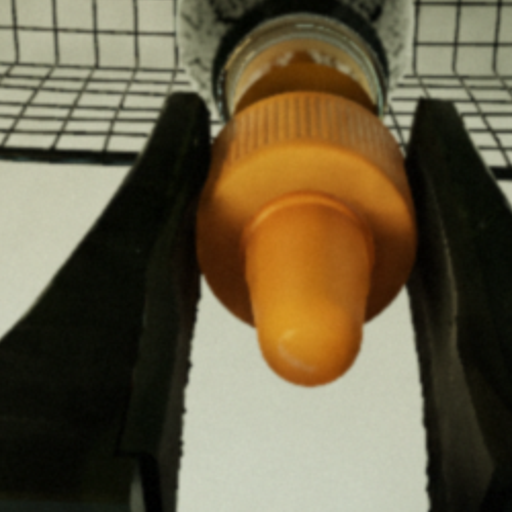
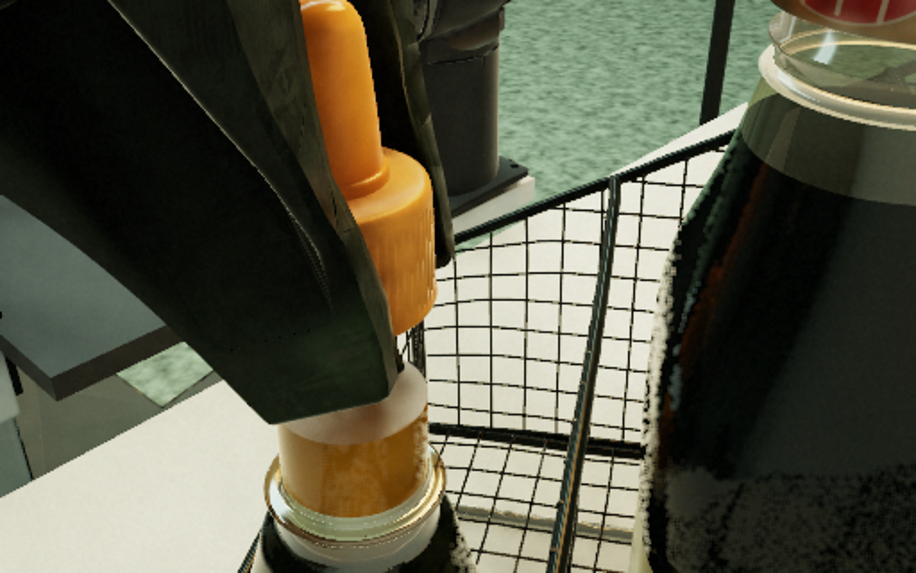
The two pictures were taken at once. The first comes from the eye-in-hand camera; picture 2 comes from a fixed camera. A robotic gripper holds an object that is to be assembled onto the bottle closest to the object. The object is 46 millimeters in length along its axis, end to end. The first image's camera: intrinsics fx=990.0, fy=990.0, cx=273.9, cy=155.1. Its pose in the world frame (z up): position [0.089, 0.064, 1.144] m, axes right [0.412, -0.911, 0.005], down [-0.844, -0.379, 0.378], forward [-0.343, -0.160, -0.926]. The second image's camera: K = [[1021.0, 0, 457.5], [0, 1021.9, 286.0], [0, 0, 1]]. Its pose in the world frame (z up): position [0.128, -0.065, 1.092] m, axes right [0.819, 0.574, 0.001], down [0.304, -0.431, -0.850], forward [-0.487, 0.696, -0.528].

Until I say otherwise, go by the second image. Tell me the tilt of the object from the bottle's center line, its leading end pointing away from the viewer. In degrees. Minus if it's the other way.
-1

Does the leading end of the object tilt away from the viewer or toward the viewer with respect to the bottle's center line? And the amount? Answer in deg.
toward, 1 degree
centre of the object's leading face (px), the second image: [336, 294]
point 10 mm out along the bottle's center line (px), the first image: [307, 157]
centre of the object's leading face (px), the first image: [304, 189]
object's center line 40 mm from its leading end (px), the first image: [312, 332]
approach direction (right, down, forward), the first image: [-0.01, -0.38, 0.93]
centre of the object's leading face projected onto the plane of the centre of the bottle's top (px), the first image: [300, 143]
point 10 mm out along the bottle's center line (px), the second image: [347, 344]
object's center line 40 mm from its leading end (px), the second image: [318, 43]

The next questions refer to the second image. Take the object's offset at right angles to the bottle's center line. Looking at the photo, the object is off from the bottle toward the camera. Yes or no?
No

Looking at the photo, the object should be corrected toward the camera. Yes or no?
Yes
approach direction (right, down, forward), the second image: [0.00, 0.85, 0.53]
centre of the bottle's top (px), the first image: [305, 135]
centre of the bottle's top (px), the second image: [351, 393]
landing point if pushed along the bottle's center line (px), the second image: [343, 390]

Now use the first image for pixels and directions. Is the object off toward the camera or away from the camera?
away from the camera

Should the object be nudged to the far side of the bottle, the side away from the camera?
No
